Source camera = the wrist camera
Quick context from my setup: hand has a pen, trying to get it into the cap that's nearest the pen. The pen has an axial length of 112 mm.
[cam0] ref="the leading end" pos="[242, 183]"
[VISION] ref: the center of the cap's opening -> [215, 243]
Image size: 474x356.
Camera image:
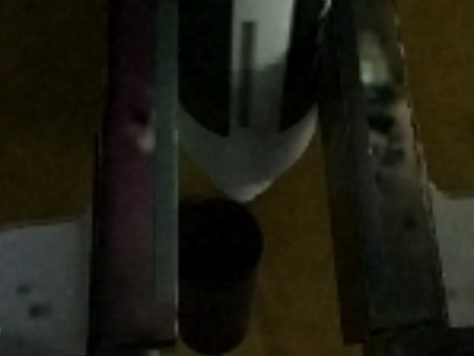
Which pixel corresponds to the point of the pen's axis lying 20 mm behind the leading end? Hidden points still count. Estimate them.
[245, 122]

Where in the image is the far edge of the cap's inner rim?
[217, 206]

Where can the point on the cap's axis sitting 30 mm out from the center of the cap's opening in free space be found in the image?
[218, 137]

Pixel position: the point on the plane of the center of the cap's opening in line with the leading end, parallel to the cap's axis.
[238, 255]

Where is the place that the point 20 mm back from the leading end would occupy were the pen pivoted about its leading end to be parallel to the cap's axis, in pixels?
[246, 101]

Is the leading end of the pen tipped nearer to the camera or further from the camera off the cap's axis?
further

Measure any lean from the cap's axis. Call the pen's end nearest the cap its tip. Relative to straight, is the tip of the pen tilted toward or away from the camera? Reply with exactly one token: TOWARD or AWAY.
AWAY

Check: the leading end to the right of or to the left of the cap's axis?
right

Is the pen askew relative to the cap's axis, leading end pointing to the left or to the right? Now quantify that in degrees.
0 degrees

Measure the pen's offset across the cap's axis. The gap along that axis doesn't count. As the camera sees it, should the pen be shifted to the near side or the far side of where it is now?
the far side

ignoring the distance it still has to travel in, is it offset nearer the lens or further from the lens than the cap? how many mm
nearer the lens, 1.8 mm
